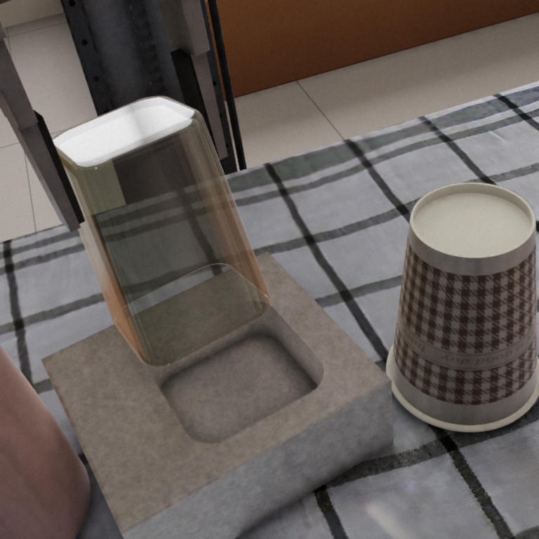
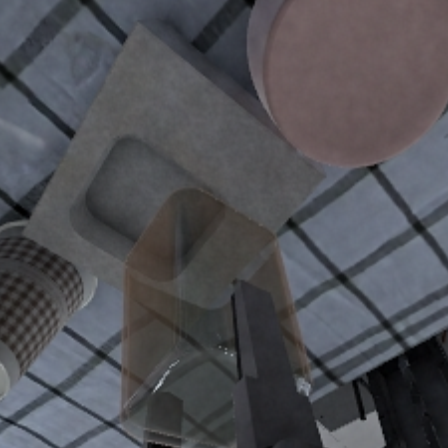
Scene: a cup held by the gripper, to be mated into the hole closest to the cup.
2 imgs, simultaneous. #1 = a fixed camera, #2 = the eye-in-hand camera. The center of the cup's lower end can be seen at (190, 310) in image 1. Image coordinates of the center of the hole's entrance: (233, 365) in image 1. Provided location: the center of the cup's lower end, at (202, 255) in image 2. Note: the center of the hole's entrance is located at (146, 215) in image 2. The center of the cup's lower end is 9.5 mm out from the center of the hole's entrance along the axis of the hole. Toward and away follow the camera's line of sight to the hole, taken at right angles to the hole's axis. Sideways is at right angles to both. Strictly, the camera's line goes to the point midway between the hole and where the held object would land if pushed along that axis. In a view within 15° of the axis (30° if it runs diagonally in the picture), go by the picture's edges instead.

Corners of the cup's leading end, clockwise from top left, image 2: (180, 176), (287, 238), (218, 316), (115, 273)
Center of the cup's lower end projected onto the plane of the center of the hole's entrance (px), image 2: (204, 246)
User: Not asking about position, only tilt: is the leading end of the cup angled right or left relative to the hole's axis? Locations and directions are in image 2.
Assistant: Left
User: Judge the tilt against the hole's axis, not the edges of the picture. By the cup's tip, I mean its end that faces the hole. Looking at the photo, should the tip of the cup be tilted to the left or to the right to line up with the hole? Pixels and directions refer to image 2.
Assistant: To the right.
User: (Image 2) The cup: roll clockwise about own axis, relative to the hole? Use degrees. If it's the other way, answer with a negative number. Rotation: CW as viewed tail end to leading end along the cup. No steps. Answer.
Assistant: -1.0
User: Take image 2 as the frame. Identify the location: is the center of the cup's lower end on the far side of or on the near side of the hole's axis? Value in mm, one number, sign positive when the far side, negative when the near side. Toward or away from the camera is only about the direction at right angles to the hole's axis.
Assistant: +4.9
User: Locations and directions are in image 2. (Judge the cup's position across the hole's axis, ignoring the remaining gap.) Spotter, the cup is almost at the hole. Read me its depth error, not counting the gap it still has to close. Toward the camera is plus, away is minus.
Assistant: -4.9 mm
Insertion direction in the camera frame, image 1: [0.13, 0.74, 0.66]
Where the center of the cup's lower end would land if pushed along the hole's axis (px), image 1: (194, 324)
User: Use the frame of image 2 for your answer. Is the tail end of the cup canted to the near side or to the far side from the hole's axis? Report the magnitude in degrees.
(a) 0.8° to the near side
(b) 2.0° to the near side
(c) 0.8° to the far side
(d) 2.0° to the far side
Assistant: d
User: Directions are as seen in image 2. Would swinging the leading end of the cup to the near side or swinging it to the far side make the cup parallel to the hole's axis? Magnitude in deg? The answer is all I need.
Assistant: Far side, 2.0°
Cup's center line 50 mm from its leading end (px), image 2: (210, 325)
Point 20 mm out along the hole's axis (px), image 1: (225, 334)
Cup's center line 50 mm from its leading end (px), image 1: (154, 217)
